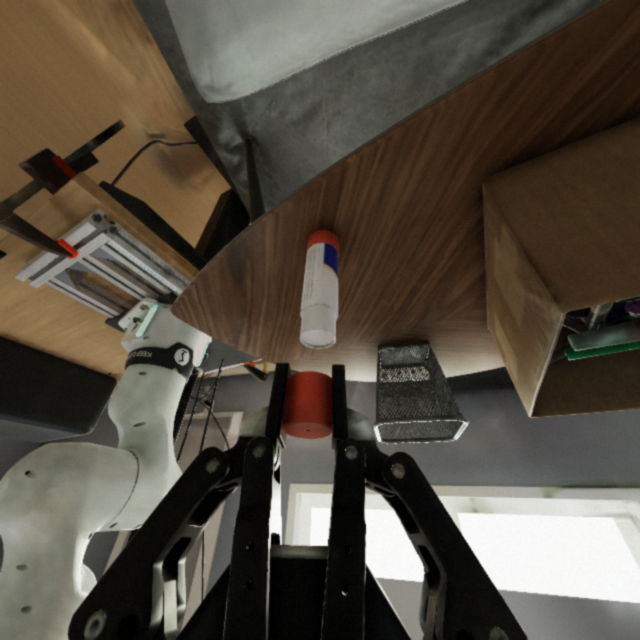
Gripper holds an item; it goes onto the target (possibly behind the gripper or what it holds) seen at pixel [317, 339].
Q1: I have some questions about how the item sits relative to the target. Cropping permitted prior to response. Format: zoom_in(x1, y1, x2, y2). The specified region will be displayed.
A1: zoom_in(240, 280, 420, 460)
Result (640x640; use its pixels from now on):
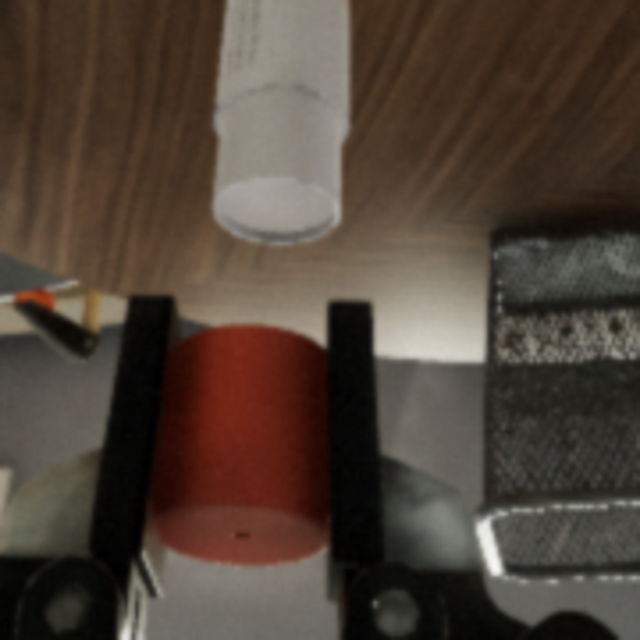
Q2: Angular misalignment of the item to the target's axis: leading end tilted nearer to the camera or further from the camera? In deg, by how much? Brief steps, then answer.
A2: If it were straight, the item would be seen about 69° from end-on
It's seen about 61° from end-on
Its back end leans 69 - 61 = 8° nearer to the camera, so its leading end points further from the camera
=> 8° further
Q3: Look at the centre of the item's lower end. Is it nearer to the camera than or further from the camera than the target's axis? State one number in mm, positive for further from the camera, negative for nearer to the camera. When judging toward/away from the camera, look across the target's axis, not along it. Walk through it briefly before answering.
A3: Leading end at [253, 367], target at [276, 212]
Gap along the axis ≈ 29.9 mm
Pushed straight on, it lands at [263, 206]
Its miss has a component of 5.5 px nearer to the camera
Scale that way ≈ 2.91 px/mm
Offset = 5.5 / 2.91 = 1.9 mm
=> -1.9
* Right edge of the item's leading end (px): [337, 372]
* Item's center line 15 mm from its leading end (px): [246, 459]
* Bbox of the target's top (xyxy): [211, 177, 340, 244]
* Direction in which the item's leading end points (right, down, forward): [0.04, -0.73, 0.68]
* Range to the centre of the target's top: 16.2 cm
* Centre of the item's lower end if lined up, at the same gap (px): [267, 373]
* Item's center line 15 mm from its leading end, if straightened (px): [247, 464]
